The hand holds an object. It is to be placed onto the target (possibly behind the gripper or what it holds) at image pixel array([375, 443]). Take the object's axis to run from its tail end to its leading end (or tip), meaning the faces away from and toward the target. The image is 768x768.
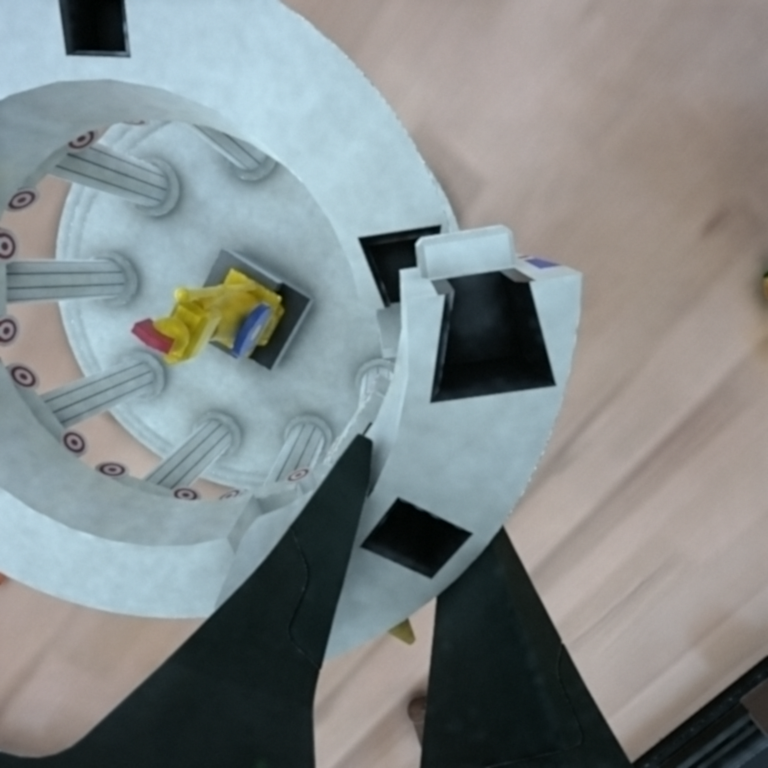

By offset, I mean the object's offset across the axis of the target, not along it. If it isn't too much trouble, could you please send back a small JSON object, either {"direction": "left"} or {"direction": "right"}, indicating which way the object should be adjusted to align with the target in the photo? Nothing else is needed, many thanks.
{"direction": "left"}

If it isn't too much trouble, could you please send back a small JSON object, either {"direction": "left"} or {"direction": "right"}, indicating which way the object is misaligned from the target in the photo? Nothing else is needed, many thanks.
{"direction": "right"}

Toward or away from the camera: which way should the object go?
Away from the camera

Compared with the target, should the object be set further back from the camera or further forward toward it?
Further back

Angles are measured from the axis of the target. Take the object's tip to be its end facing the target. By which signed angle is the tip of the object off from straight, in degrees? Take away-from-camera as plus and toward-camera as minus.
-10°

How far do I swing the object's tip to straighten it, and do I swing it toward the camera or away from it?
10°, away from the camera

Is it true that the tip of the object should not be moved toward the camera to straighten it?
Yes
